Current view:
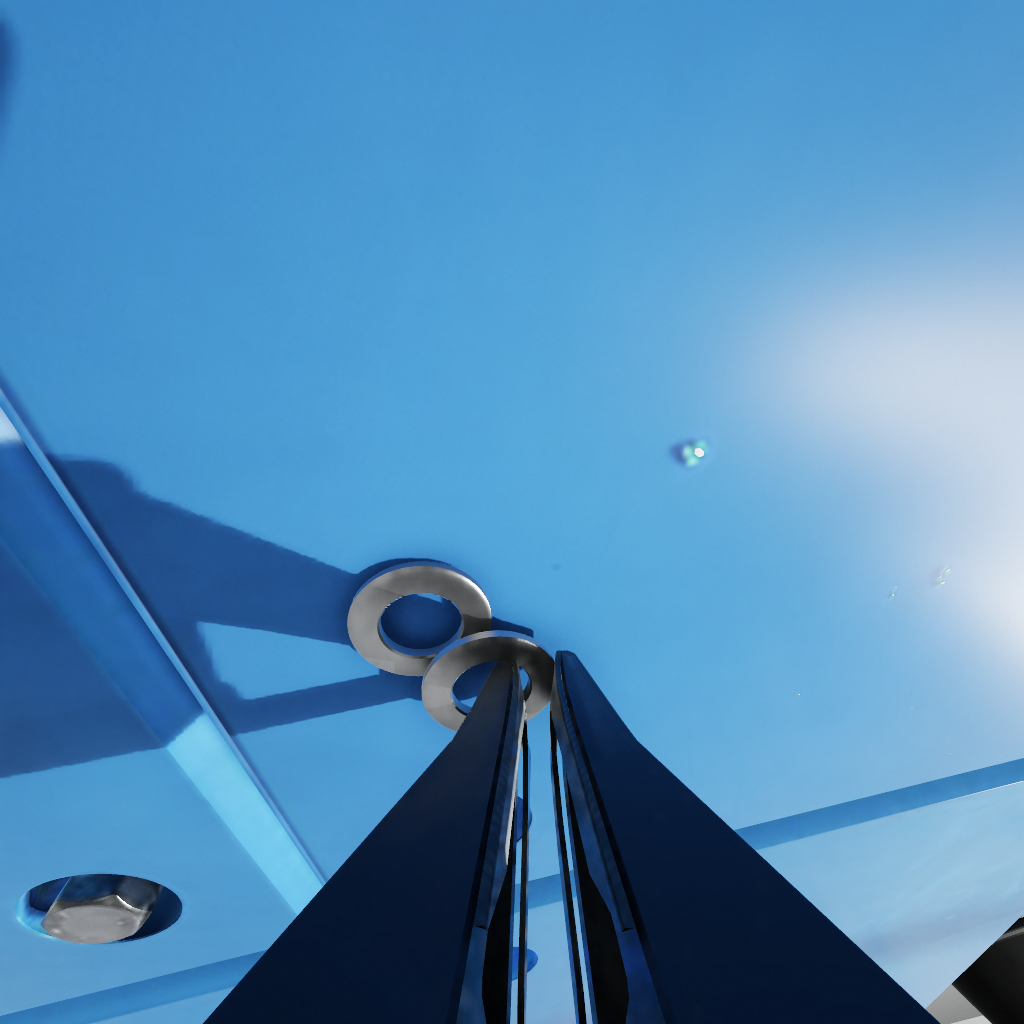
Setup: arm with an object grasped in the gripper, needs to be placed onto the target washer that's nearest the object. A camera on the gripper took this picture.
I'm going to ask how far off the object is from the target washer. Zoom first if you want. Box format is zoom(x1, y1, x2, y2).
zoom(290, 420, 770, 900)
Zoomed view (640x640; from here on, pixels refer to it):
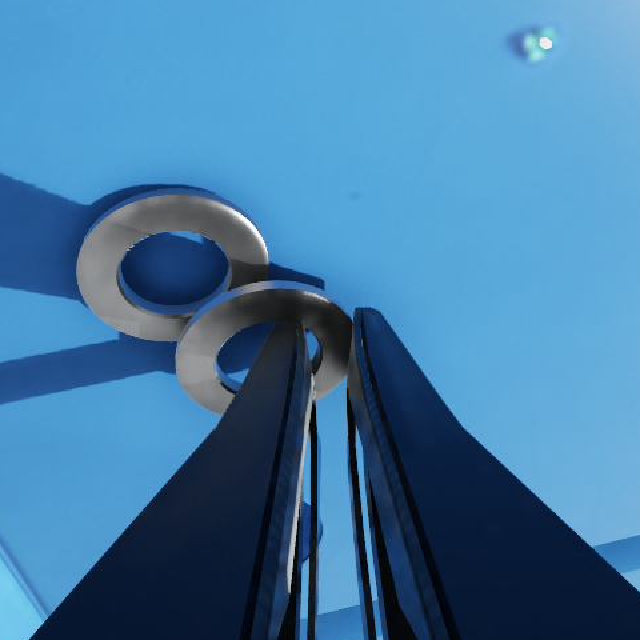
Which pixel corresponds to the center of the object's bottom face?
(267, 348)
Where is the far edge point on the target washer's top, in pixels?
(182, 344)
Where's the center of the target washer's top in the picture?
(175, 276)
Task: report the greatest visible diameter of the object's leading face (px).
180 px
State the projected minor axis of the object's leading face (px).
126 px
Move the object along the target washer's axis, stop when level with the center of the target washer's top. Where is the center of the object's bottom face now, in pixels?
(264, 331)
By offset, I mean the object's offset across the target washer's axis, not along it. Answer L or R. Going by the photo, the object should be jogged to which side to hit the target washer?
L
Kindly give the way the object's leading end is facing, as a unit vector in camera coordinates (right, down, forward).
[-0.16, -0.45, 0.88]
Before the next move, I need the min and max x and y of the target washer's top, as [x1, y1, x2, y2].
[75, 197, 269, 345]
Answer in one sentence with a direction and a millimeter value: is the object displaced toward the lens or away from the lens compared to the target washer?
It is displaced 14.1 mm away from the lens.
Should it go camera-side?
Yes.
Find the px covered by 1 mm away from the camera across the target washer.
4.9
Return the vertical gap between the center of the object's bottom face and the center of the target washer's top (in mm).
3.6 mm
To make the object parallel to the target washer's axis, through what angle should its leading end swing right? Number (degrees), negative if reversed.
0
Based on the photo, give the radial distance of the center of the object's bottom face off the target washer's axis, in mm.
20.0 mm
